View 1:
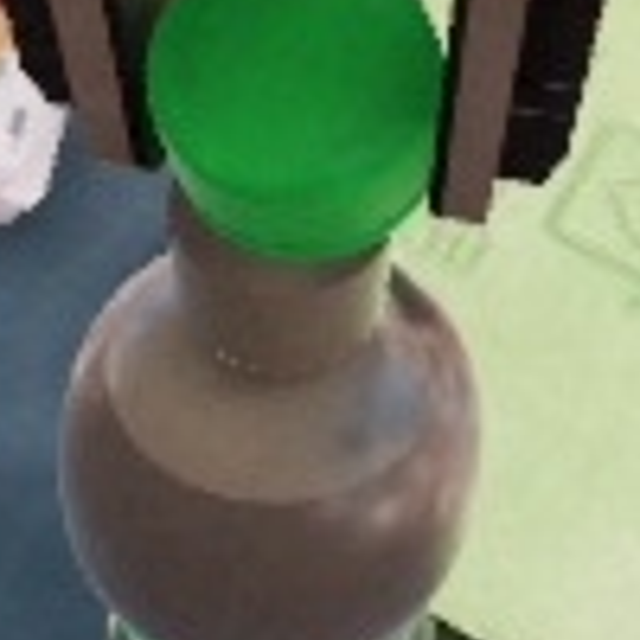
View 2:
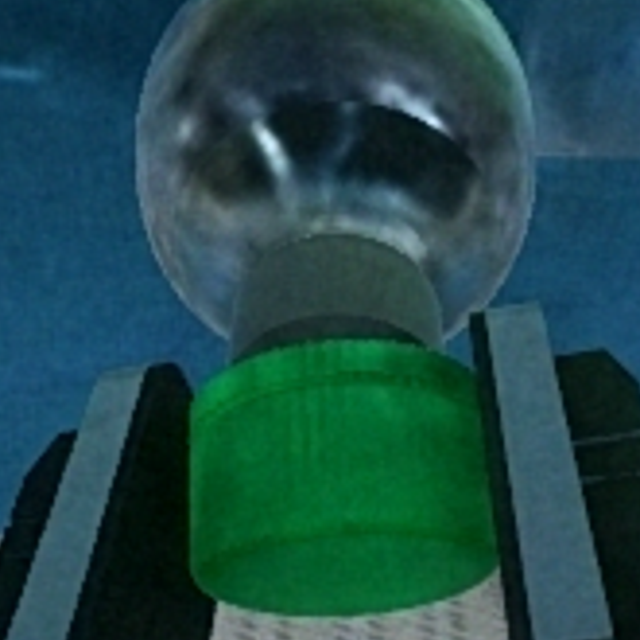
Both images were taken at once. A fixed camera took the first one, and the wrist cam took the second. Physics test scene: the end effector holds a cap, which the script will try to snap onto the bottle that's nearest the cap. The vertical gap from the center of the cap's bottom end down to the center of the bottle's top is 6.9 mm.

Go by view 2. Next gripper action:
Tilt the cap's back end 3° to the left and 20° toward the viewer, pivoting on its leading end. Move the cap 5.4 mm away from the viewer. Then slide it straight on.
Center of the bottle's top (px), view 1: (283, 204)
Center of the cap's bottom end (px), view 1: (309, 133)
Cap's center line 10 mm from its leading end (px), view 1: (301, 94)
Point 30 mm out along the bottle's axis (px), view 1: (288, 0)
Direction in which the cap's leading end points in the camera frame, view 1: [-0.08, 0.32, 0.95]
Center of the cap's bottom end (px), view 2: (340, 411)
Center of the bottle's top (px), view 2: (337, 404)
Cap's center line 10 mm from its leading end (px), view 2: (345, 503)
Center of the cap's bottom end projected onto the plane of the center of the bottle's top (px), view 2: (340, 367)
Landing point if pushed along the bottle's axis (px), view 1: (307, 174)
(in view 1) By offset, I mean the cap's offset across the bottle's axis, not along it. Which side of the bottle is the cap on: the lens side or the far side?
the far side
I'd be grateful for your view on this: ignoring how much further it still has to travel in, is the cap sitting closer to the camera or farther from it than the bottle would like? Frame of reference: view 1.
farther
